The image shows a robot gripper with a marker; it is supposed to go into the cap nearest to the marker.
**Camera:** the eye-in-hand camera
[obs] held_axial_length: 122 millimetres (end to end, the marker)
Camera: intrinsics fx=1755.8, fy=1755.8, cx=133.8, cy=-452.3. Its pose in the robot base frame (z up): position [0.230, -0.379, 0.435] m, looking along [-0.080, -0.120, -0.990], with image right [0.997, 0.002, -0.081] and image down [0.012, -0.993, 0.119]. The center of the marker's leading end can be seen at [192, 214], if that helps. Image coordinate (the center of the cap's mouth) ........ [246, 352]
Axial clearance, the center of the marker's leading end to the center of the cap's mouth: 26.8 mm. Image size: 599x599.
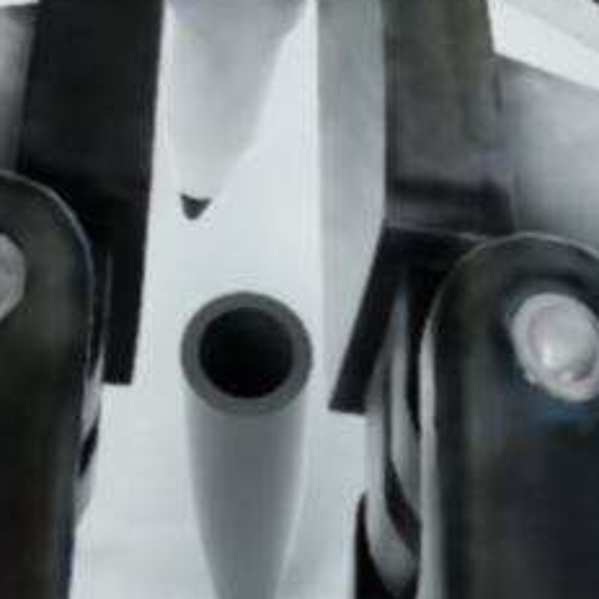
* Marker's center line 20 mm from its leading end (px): [215, 91]
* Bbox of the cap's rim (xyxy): [198, 308, 294, 398]
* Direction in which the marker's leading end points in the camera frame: [-0.07, 0.74, 0.67]
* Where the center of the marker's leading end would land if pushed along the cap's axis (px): [196, 385]
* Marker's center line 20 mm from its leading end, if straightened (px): [187, 63]
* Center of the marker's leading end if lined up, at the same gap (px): [246, 181]

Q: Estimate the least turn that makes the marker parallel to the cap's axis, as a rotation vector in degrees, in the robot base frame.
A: [-7, -3, 6]

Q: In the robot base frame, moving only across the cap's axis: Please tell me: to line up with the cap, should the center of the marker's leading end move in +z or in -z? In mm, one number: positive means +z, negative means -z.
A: -3

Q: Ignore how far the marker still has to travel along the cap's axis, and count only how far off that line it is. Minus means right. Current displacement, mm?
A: 5 mm

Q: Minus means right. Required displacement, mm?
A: -5 mm

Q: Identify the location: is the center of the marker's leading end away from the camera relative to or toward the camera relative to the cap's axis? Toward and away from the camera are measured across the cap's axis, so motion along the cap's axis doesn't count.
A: Toward

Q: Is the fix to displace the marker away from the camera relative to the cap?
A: Yes

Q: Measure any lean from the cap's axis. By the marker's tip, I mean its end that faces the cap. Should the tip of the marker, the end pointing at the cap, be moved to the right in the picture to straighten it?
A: Yes

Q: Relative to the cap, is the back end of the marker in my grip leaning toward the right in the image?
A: Yes

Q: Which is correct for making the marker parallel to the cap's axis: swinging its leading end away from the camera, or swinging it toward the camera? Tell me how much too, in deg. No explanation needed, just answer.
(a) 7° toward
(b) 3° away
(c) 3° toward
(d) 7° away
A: a

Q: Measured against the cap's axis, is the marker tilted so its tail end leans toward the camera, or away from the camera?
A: Toward

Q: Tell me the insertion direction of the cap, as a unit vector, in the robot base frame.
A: [0.00, -0.89, -0.46]

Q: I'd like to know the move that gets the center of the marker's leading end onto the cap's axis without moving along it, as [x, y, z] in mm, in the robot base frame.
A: [4.7, 1.7, -3.2]
